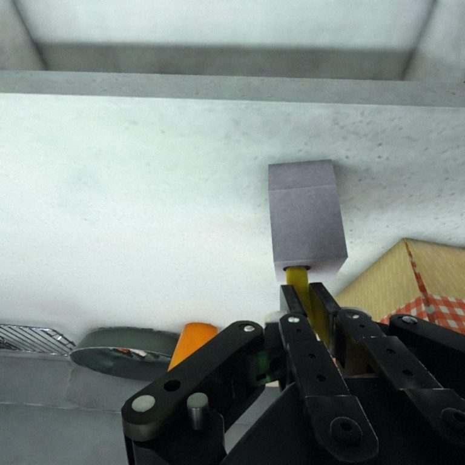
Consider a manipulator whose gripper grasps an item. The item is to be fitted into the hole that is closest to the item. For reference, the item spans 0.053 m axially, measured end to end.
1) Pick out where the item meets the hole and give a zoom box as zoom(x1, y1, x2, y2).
zoom(250, 230, 350, 330)
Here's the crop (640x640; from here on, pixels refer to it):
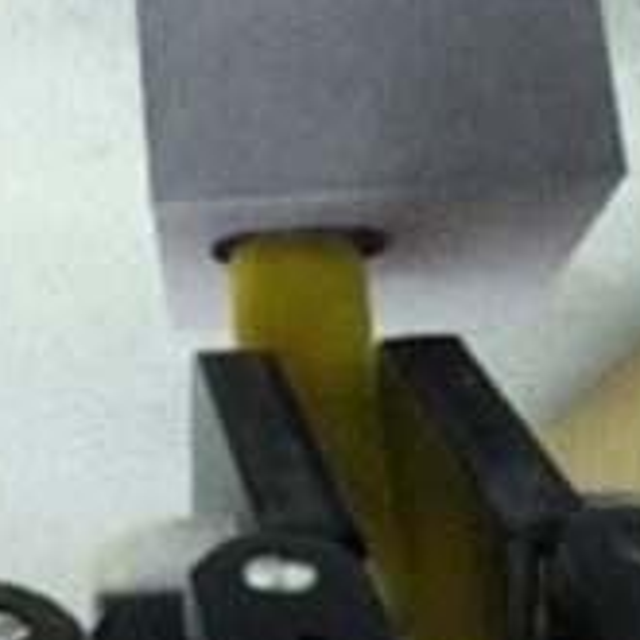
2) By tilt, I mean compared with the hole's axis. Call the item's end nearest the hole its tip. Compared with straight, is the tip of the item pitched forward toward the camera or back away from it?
The tip is pitched back away from the camera.
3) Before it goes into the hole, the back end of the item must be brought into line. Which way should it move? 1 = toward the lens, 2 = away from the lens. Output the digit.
2
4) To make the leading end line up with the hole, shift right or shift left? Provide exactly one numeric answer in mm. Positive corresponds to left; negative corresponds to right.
0
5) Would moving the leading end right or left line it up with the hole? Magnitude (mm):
0 mm
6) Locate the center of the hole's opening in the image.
[299, 248]
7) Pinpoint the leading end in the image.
[294, 247]
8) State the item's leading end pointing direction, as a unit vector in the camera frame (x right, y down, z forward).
[0.01, -0.88, 0.48]
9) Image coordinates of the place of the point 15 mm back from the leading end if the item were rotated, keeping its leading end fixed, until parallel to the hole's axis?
[311, 412]
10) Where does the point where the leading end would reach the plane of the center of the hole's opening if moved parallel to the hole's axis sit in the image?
[294, 243]
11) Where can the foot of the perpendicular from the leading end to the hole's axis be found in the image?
[299, 252]
